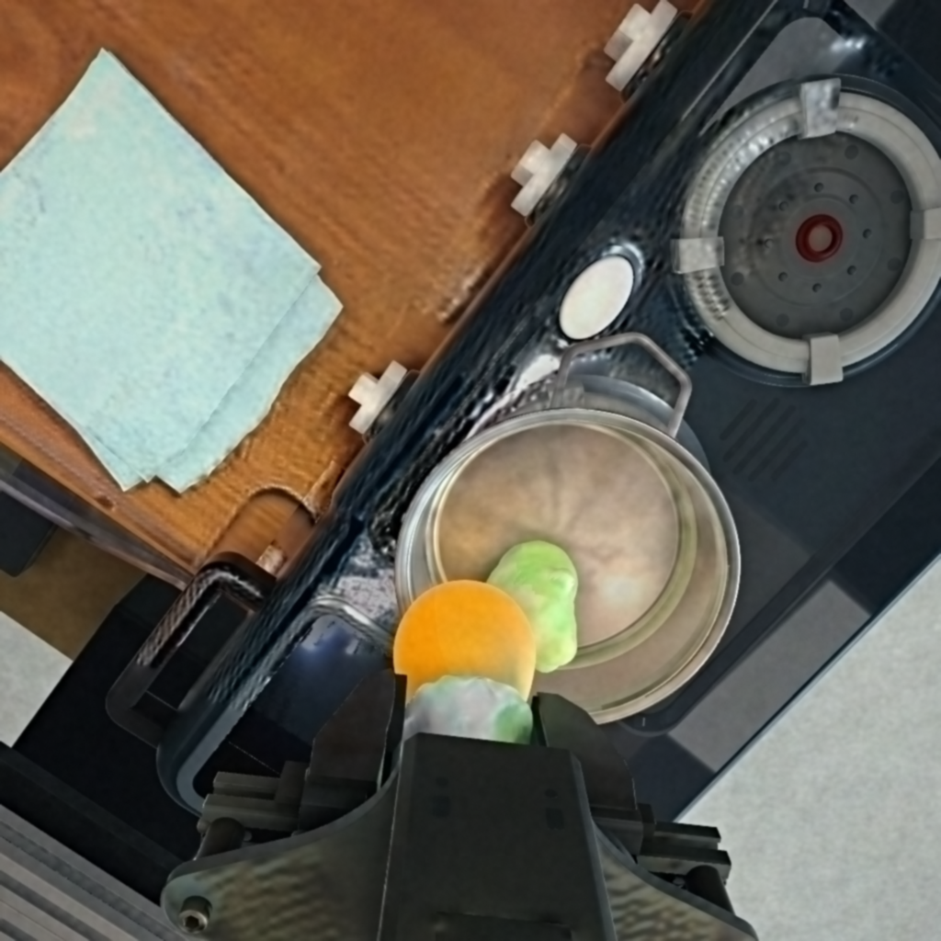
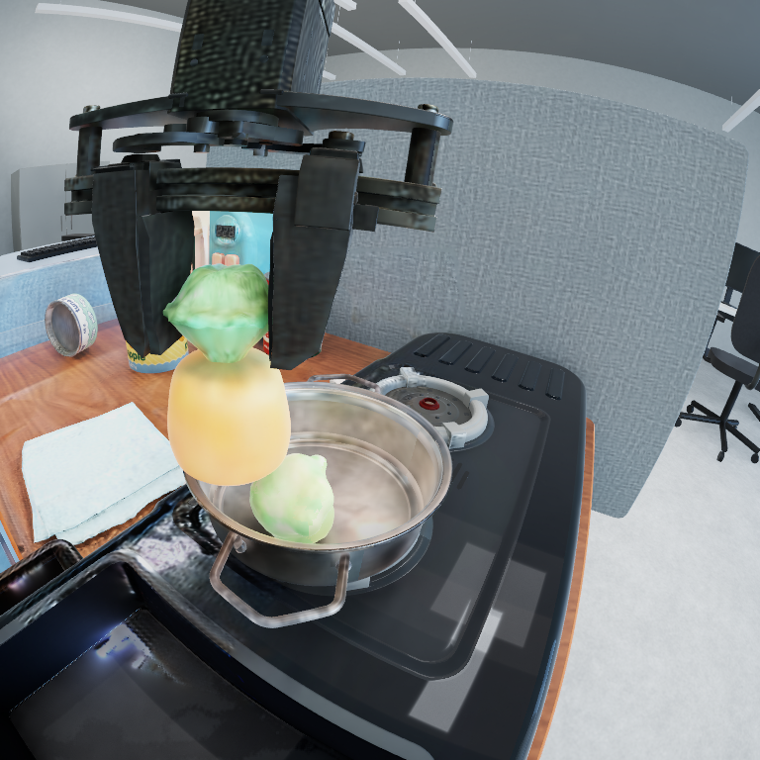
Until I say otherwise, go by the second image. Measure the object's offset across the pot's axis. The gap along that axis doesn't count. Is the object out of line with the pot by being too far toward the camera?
Yes
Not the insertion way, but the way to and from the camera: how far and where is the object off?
13 mm too close to the camera
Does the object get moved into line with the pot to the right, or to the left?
right
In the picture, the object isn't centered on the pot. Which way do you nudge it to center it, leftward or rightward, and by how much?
Rightward, 31 mm
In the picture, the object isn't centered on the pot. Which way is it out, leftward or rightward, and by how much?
Leftward, 31 mm
